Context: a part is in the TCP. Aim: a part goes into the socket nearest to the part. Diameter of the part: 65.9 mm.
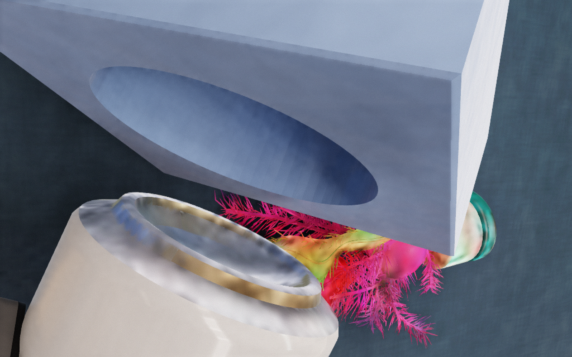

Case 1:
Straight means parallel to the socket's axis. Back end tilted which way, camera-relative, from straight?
Away from the camera.
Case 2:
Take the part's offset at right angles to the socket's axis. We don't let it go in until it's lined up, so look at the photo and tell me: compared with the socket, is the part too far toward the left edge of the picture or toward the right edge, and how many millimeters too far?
Toward the right edge, 6.0 mm
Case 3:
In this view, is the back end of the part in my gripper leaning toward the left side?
Yes
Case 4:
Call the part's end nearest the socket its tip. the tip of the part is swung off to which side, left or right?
right
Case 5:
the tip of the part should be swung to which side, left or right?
left
